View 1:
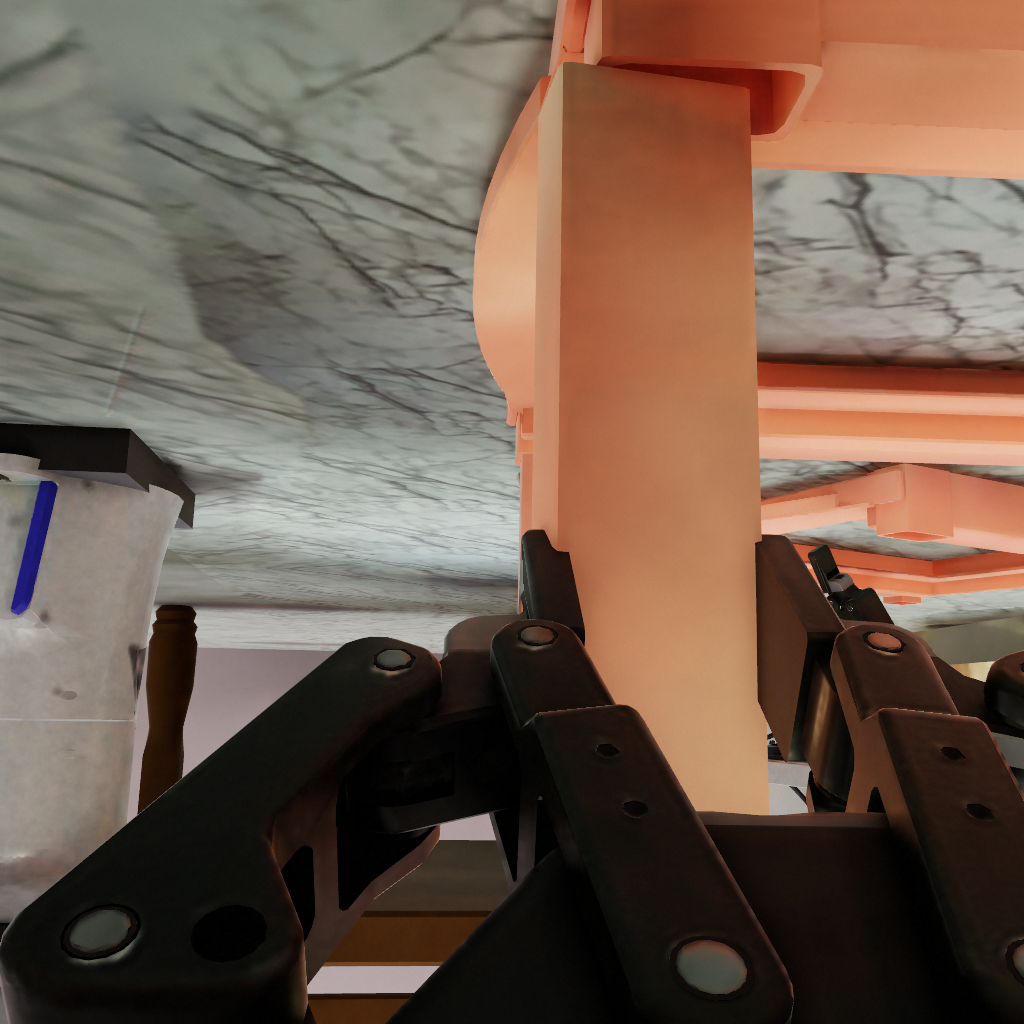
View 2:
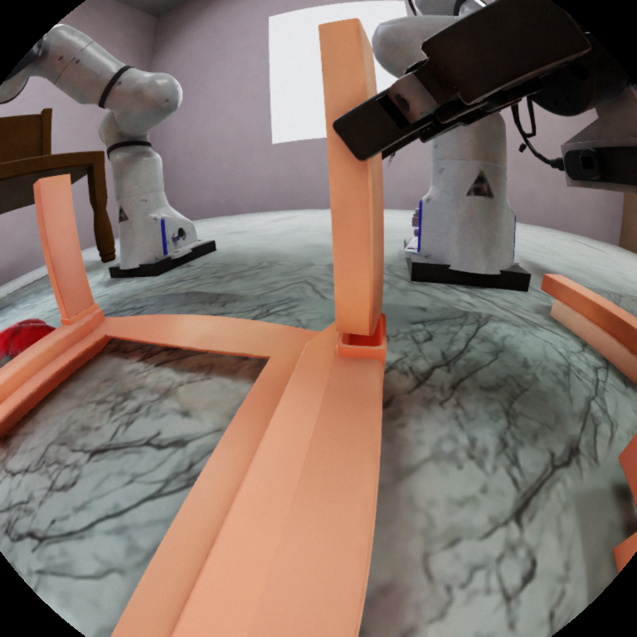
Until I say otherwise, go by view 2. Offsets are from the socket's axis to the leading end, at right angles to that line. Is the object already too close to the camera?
No

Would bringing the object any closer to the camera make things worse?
No

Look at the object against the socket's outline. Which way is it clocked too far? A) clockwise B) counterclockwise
A

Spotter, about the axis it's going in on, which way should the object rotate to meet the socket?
Counterclockwise

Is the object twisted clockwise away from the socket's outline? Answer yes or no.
Yes

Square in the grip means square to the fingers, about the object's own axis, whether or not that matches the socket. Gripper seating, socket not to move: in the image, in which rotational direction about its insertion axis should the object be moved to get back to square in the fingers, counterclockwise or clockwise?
Counterclockwise

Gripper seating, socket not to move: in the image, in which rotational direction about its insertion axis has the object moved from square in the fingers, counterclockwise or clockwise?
Clockwise

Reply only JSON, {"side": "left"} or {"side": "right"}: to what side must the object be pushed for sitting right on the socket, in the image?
{"side": "right"}

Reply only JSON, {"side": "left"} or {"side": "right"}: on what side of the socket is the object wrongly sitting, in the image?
{"side": "left"}

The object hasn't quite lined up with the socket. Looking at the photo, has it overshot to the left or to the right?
It has overshot to the left.
